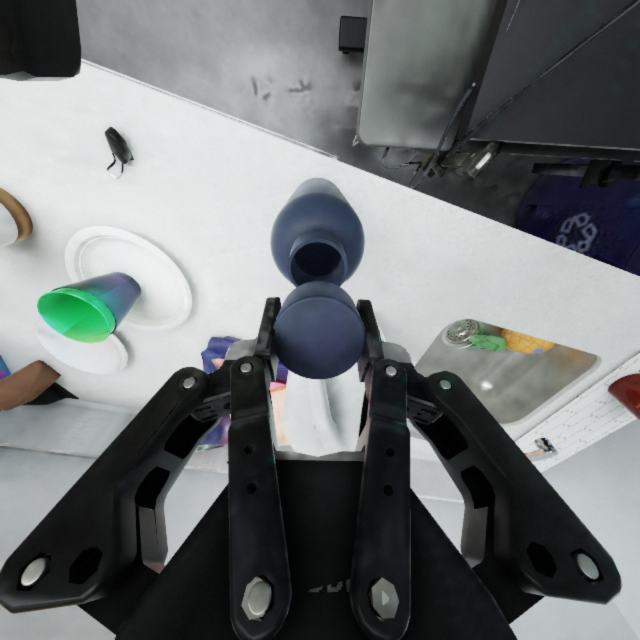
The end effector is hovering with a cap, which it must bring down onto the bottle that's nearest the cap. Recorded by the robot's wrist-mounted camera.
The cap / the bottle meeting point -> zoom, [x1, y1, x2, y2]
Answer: [230, 190, 430, 390]
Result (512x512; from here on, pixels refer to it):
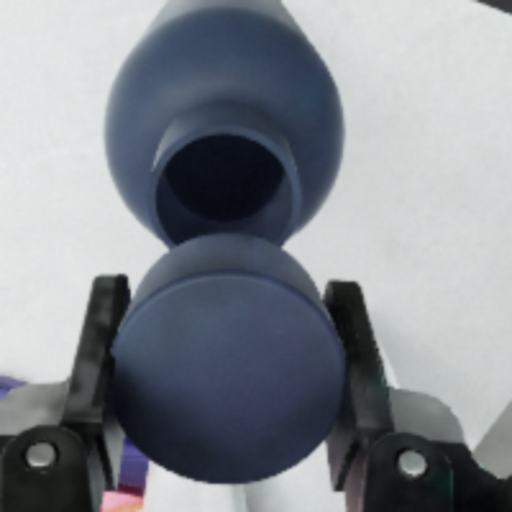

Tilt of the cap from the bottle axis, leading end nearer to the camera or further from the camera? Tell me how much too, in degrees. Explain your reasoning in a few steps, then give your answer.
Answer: If it were straight, the cap would be seen about 34° from end-on
It's seen about 22° from end-on
Its tail end leans 34 - 22 = 12° nearer to the camera, so its leading end points further from the camera
Answer: Further, 12 degrees

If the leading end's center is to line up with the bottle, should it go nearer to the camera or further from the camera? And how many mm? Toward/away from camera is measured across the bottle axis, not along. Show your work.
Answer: Leading end at [227, 327], bottle at [224, 203]
Gap along the axis ≈ 25.4 mm
Pushed straight on, it lands at [226, 271]
Its miss has a component of 68.3 px further from the camera
Scale that way ≈ 3.75 px/mm
Offset = 68.3 / 3.75 = 18.2 mm
Answer: Nearer, 18.2 mm

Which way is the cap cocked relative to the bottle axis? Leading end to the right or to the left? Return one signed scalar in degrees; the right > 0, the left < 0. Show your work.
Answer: Leading end at [227, 327]
20 mm back along its center line: [227, 367]
If it were straight, that would be at [227, 386]
The difference has a component of 0.2 px to the left
At about 5.3 px/mm, that's 0.2 / 5.3 = 0.0 mm
Its tail end leans asin(0.0 / 20) = 0° that way
Answer: 0

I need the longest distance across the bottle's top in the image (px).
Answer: 156 px

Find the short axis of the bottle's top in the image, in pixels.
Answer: 146 px

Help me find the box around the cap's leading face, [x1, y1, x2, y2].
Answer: [130, 232, 324, 412]

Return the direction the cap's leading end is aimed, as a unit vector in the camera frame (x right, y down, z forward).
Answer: [-0.01, -0.38, 0.92]
